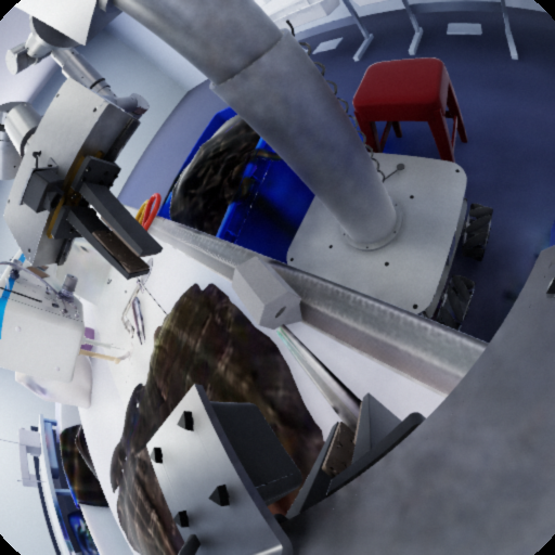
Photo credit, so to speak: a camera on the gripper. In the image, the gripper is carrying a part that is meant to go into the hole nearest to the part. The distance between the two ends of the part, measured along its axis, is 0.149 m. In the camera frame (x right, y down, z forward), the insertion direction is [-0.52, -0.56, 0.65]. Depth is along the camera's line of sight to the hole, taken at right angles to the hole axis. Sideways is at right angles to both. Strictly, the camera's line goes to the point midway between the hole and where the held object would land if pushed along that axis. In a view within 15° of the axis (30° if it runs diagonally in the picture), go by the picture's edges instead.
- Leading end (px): (279, 327)
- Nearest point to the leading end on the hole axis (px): (286, 319)

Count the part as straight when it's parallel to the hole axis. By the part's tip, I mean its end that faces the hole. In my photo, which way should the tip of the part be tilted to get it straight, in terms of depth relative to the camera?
Toward the camera

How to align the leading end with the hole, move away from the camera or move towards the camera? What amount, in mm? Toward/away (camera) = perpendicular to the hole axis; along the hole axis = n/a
Towards, 2.7 mm

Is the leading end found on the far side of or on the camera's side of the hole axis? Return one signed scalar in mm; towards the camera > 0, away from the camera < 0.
-2.7
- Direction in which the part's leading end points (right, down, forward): [-0.52, -0.51, 0.69]
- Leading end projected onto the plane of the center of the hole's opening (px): (273, 320)
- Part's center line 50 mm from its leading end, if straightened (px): (325, 385)
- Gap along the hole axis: 7.3 mm
